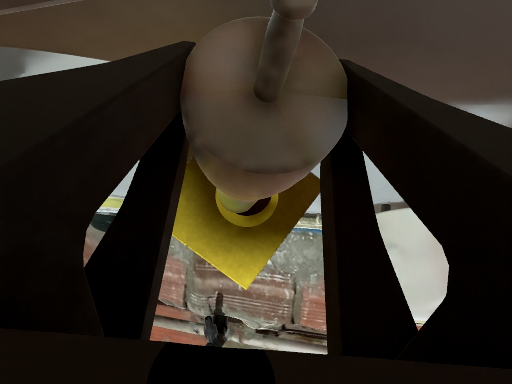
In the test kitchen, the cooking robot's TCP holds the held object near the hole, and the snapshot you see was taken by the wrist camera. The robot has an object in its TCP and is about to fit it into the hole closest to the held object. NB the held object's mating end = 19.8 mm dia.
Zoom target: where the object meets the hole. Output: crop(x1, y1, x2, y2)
crop(120, 60, 410, 350)
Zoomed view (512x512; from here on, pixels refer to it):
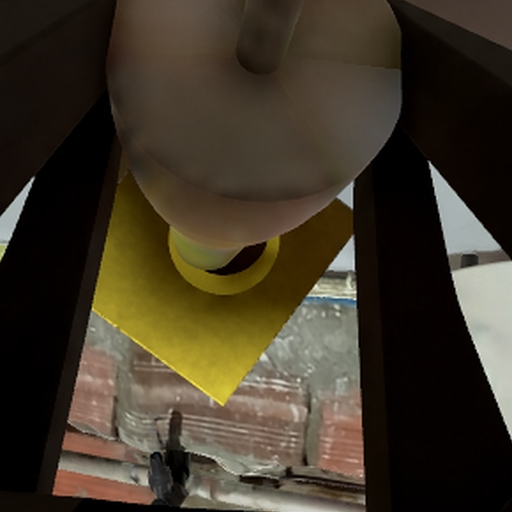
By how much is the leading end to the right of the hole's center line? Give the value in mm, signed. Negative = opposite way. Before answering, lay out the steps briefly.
Leading end at [206, 238], hole at [224, 239]
Gap along the axis ≈ 4.5 mm
Pushed straight in, it lands at [207, 237]
Its miss has a component of 17.0 px left
Scale that way ≈ 5.34 px/mm
Offset = 17.0 / 5.34 = 3.2 mm
Answer: -3.2
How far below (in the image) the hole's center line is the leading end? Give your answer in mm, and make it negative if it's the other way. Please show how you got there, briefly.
Leading end at [206, 238], hole at [224, 239]
Gap along the axis ≈ 4.5 mm
Pushed straight in, it lands at [207, 237]
Its miss has a component of 2.5 px toward the top of the picture
Scale that way ≈ 5.33 px/mm
Offset = 2.5 / 5.33 = 0.5 mm
Answer: -0.5
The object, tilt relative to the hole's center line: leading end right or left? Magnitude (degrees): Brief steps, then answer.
Leading end at [206, 238]
50 mm back along its center line: [237, 131]
If it were straight, that would be at [198, 267]
The difference has a component of 39.0 px right
At about 8.44 px/mm, that's 39.0 / 8.44 = 4.6 mm
Its rear end leans asin(4.6 / 50) = 5° that way, so its leading end points left
Answer: 5 deg left
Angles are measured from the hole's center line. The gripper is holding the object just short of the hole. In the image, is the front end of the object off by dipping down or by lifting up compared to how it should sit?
down
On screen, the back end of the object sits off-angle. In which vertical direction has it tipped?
Up
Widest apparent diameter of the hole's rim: 111 px
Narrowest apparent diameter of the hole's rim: 109 px
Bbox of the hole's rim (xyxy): [168, 184, 279, 294]
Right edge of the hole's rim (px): [279, 239]
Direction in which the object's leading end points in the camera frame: [-0.11, 0.26, 0.96]
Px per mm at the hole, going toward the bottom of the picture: 5.3
